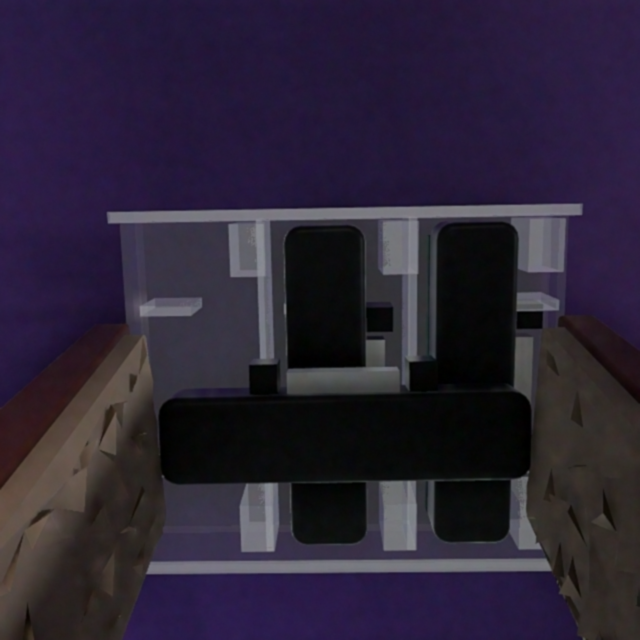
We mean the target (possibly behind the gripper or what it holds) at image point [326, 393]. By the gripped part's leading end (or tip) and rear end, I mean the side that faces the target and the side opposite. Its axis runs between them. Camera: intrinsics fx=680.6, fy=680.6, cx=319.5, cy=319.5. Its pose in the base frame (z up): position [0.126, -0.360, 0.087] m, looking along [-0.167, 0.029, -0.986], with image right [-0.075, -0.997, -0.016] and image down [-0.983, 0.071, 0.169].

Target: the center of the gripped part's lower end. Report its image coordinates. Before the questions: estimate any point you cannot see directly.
[343, 411]
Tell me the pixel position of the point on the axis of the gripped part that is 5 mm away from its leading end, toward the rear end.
[343, 420]
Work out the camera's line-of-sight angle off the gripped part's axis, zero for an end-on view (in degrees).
12
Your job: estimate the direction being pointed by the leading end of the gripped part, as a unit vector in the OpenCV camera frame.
[0.02, -0.08, 1.00]
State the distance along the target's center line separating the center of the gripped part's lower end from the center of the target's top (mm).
3
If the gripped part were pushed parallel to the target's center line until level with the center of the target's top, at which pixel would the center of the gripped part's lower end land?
[342, 404]
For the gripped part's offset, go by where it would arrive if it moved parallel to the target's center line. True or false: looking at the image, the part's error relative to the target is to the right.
True
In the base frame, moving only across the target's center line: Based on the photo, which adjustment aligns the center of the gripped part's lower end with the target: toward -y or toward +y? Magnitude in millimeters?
2 mm +y
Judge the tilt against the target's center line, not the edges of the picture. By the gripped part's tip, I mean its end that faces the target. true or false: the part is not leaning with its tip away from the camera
false
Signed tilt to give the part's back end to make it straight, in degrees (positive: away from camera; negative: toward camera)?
+5°
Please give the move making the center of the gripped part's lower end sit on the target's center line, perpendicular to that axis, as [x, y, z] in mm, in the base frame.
[1.5, 1.8, 0.0]
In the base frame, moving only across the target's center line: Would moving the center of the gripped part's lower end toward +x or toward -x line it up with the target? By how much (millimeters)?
1 mm +x
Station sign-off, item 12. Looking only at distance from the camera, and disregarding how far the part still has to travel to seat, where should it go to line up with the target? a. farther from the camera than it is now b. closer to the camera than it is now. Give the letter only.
b
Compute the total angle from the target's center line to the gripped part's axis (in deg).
5
